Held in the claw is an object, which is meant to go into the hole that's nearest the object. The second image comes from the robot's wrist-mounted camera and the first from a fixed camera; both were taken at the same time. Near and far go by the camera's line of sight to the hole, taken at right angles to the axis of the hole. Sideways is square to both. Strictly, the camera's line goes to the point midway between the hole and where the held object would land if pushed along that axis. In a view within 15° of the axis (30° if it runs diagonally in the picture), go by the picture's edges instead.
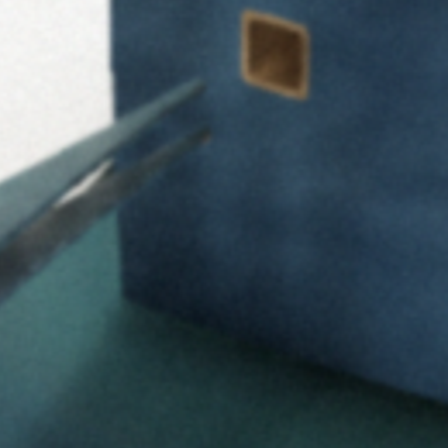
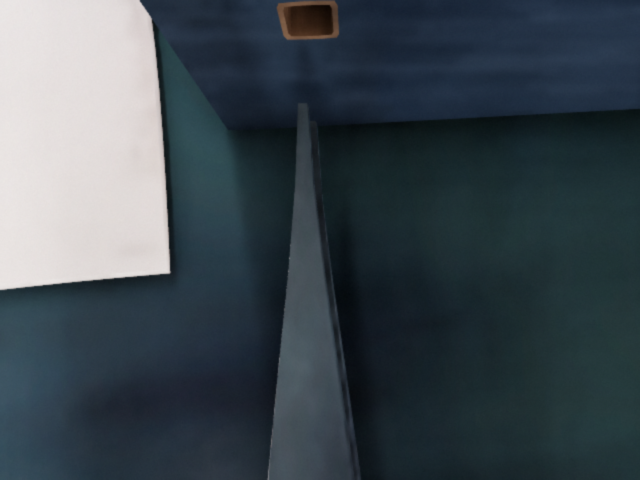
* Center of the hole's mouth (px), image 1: x=274, y=54
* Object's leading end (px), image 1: x=204, y=107
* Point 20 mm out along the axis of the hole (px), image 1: x=145, y=157
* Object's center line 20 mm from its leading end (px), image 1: x=57, y=200
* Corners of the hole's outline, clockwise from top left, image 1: x=248, y=17, x=302, y=30, x=301, y=92, x=247, y=78
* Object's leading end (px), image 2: x=308, y=113
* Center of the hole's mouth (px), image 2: x=309, y=21
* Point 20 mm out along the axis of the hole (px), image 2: x=314, y=196
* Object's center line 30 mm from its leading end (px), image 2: x=312, y=407
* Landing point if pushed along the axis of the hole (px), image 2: x=305, y=22
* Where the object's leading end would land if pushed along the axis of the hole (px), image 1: x=270, y=55
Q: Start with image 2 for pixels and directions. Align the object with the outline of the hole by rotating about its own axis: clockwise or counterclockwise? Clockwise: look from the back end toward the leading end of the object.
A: Clockwise
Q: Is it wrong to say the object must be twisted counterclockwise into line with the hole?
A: Yes
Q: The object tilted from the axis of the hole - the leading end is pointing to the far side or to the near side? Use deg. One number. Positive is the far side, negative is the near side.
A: 5.4
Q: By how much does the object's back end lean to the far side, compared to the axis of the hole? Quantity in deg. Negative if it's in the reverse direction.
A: -5.4
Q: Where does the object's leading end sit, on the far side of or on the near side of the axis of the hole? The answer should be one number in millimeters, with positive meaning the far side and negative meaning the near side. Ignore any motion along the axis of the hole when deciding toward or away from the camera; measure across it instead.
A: 0.2
